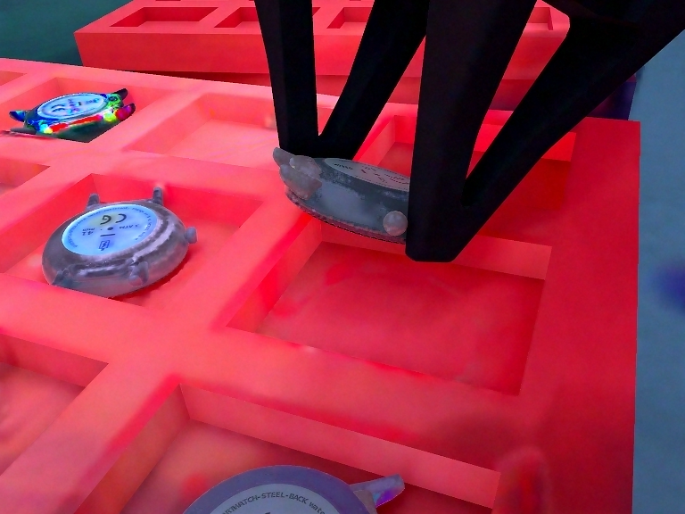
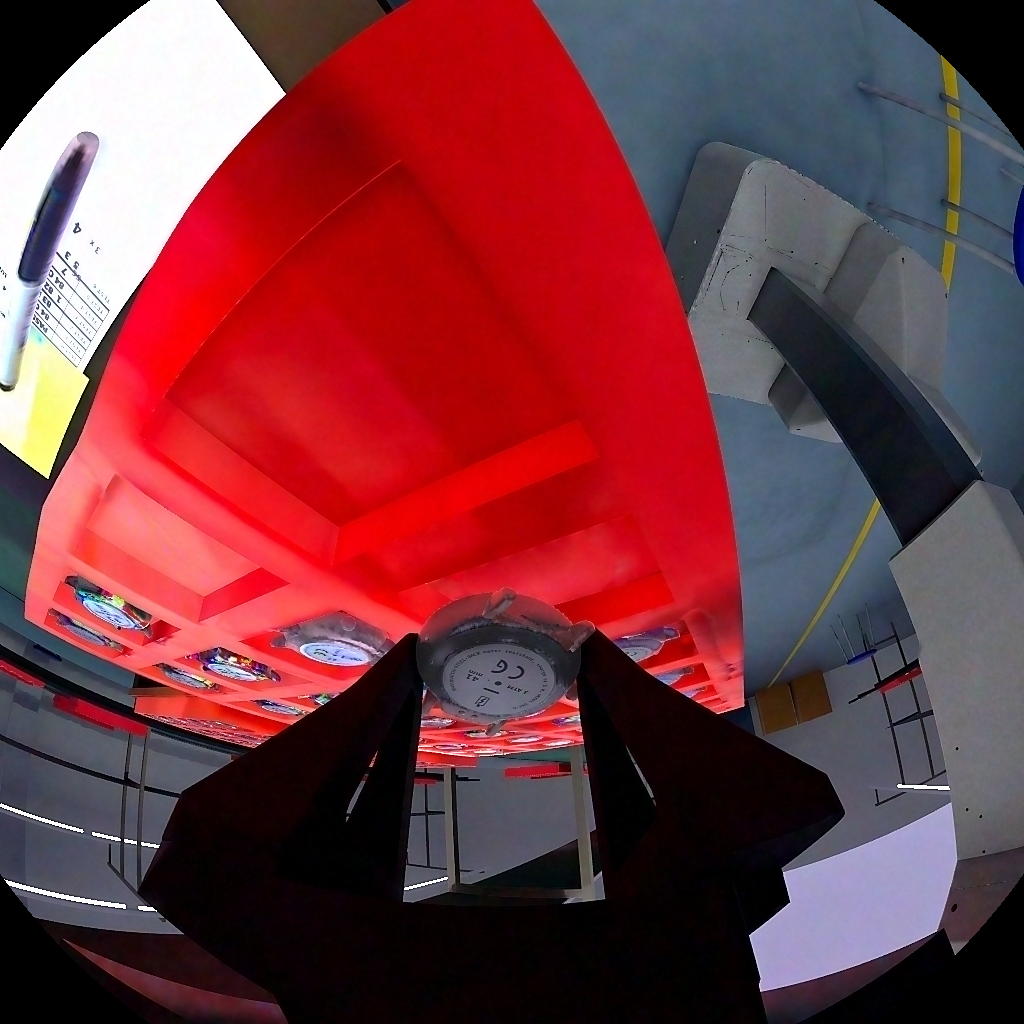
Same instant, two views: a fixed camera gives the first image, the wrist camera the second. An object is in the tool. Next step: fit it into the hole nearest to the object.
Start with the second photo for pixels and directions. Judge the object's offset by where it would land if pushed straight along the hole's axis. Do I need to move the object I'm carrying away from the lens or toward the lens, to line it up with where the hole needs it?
I need to move it away from the lens.
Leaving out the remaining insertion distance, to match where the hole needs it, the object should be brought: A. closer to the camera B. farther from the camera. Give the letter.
B
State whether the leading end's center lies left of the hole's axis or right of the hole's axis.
Left
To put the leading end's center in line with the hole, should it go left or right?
Right
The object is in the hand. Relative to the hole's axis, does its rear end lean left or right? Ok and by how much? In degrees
Left, 1°
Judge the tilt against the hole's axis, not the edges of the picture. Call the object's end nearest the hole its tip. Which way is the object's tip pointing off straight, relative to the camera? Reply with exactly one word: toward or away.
away
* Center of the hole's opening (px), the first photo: [398, 284]
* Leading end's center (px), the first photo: [365, 217]
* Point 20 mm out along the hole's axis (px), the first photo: [398, 217]
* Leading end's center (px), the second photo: [498, 650]
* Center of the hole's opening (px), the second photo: [542, 601]
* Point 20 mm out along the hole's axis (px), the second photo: [548, 670]
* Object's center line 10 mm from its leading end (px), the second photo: [498, 679]
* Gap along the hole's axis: 14.0 mm
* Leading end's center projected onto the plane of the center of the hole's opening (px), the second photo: [496, 603]
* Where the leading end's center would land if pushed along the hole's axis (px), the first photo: [367, 261]
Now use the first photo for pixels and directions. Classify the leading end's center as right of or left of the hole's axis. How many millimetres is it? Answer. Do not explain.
Left, 8.0 mm
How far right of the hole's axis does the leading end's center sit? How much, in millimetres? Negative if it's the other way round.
-8.0
